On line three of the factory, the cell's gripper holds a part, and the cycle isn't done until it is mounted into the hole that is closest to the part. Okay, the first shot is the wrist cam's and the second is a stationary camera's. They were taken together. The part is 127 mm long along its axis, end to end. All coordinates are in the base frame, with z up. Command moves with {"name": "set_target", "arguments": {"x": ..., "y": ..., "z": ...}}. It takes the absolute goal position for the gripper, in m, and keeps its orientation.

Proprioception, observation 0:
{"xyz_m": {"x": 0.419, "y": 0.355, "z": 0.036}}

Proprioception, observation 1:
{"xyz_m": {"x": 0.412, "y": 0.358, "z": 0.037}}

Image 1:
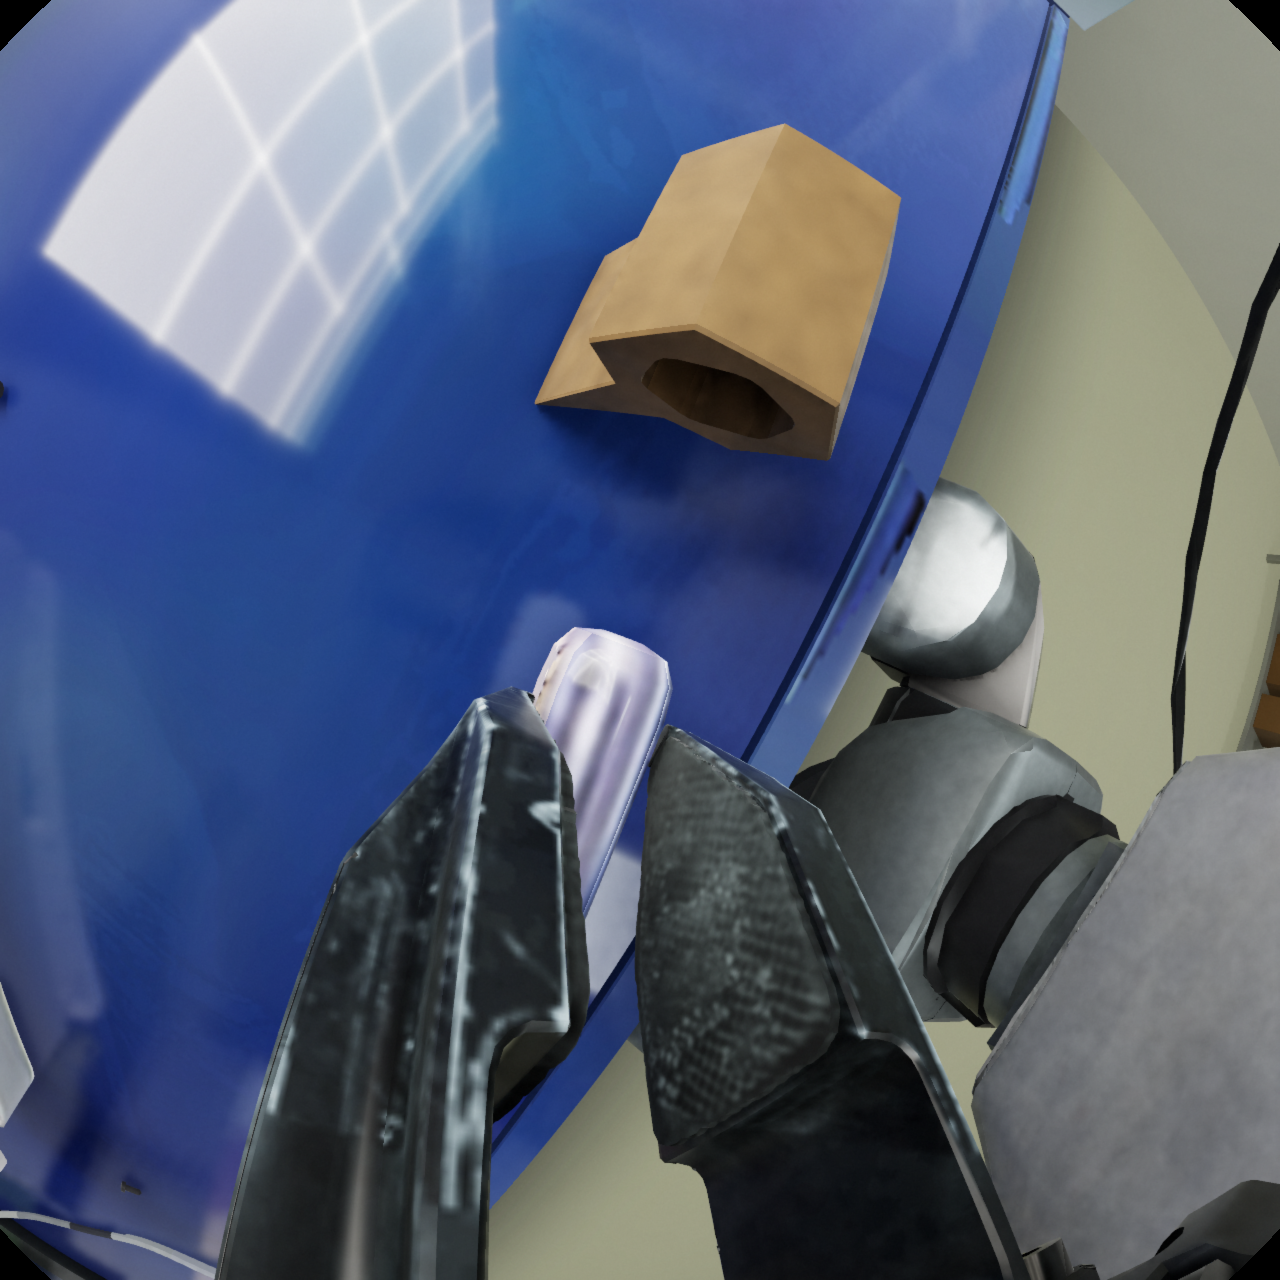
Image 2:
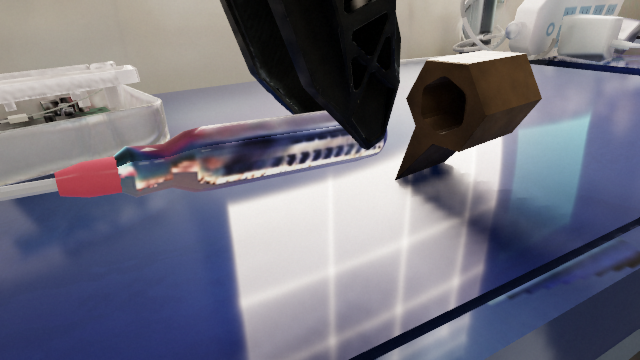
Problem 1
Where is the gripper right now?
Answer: {"x": 0.412, "y": 0.358, "z": 0.037}

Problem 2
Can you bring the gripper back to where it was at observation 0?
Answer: {"name": "set_target", "arguments": {"x": 0.419, "y": 0.355, "z": 0.036}}
